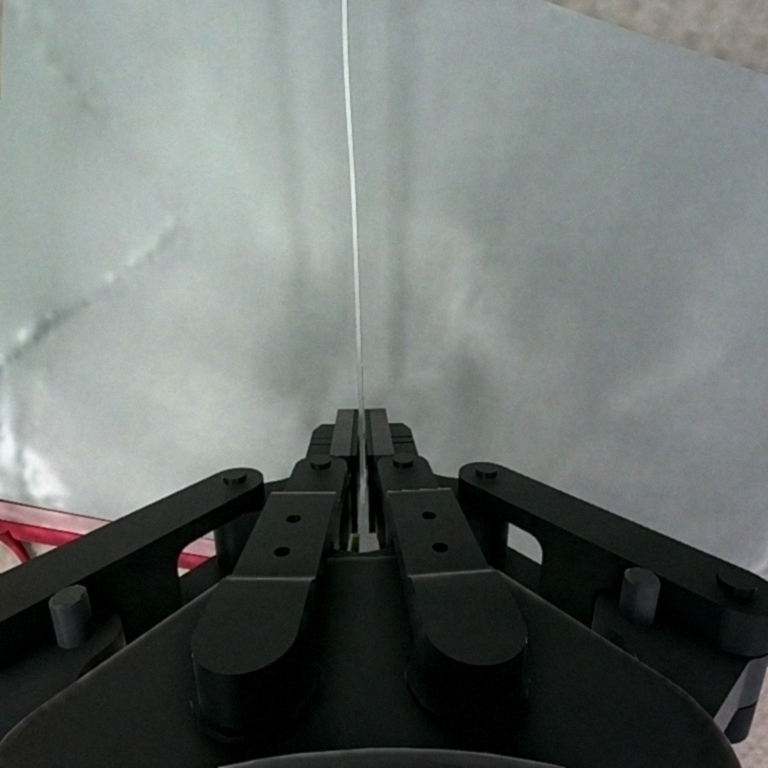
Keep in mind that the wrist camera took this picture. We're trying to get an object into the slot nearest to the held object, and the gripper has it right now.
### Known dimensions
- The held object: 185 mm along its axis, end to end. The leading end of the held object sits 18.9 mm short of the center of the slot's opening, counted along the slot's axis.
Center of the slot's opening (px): x=354, y=549
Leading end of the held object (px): x=363, y=501
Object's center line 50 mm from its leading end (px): x=358, y=358
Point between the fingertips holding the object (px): x=362, y=446
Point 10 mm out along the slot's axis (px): x=354, y=524
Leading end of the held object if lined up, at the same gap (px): x=354, y=501
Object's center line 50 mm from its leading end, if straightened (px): x=362, y=357

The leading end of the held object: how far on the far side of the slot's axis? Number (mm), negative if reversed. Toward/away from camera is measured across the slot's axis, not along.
0.3

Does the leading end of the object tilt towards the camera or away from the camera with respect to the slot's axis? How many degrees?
0 degrees
